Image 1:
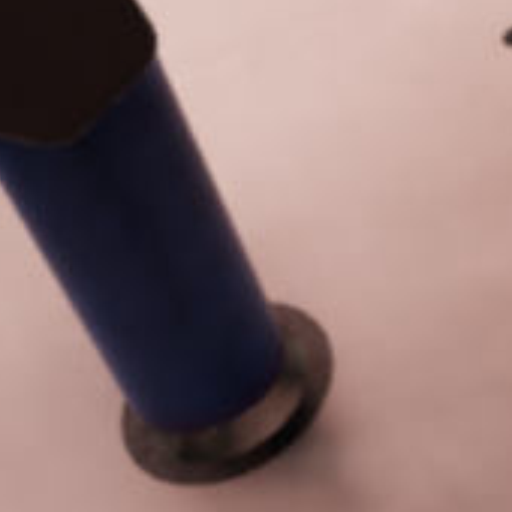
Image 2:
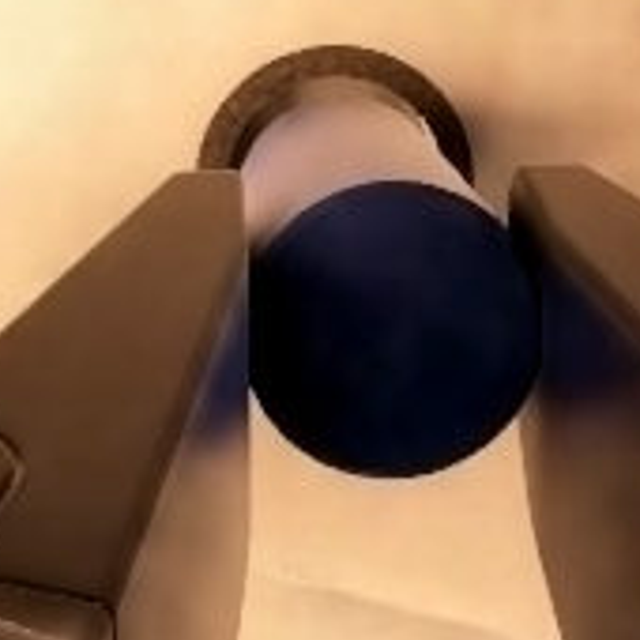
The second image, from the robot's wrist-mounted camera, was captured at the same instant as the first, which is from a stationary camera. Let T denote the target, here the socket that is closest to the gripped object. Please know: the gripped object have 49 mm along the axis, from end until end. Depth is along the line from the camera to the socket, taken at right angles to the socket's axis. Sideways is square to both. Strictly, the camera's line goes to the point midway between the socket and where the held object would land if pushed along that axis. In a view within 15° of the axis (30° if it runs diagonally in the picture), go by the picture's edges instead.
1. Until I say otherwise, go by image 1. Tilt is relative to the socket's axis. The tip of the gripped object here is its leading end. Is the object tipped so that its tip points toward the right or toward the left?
Its tip points toward the left.
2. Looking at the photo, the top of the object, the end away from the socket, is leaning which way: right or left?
right
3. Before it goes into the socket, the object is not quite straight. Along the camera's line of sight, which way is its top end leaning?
Away from the camera
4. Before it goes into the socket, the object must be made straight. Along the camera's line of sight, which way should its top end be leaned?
Toward the camera
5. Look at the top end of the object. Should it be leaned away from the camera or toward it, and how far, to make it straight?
Toward the camera, 2 degrees
